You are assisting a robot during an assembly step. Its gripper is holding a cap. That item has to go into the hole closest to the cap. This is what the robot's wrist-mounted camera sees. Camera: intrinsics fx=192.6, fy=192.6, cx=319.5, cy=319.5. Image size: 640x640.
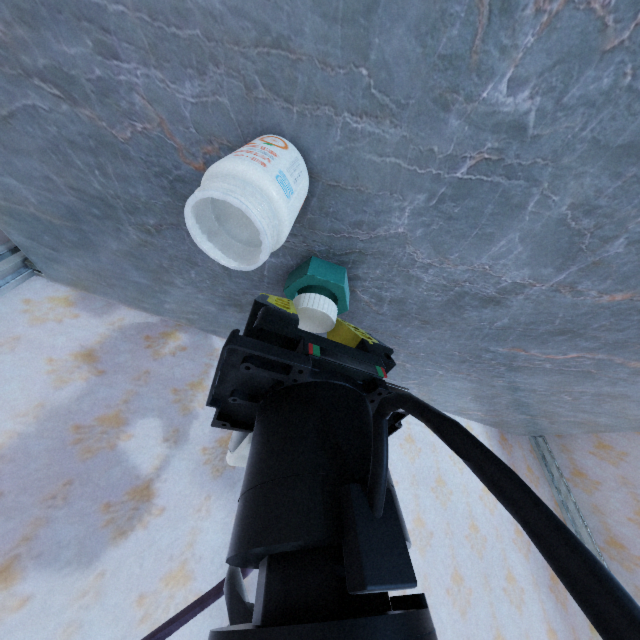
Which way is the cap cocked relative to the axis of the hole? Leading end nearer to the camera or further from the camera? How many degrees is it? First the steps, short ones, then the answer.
Leading end at (314, 308)
10 mm back along its center line: (312, 317)
If it were straight, that would be at (313, 316)
The difference has a component of 0.6 px further from the camera
At about 0.69 px/mm, that's 0.6 / 0.69 = 0.9 mm
Its back end leans asin(0.9 / 10) = 5° that way, so its leading end points nearer to the camera
=> 5° nearer

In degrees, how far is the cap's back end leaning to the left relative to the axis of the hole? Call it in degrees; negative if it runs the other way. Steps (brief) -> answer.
Leading end at (314, 308)
10 mm back along its center line: (312, 317)
If it were straight, that would be at (313, 316)
The difference has a component of 0.3 px to the left
At about 1.13 px/mm, that's 0.3 / 1.13 = 0.3 mm
Its back end leans asin(0.3 / 10) = 2° that way, so its leading end points to the right
=> 2

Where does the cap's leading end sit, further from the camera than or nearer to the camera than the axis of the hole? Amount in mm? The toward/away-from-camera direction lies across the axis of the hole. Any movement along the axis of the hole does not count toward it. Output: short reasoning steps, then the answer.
Leading end at (314, 308), hole at (316, 301)
Gap along the axis ≈ 15.1 mm
Pushed straight in, it lands at (317, 296)
Its miss has a component of 4.9 px nearer to the camera
Scale that way ≈ 0.7 px/mm
Offset = 4.9 / 0.7 = 7.0 mm
=> 7.0 mm nearer

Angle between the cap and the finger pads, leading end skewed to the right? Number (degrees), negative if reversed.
2

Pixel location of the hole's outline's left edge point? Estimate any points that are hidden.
(295, 296)

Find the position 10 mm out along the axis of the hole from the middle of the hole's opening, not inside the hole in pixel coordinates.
(315, 308)

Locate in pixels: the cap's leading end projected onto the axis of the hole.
(314, 312)
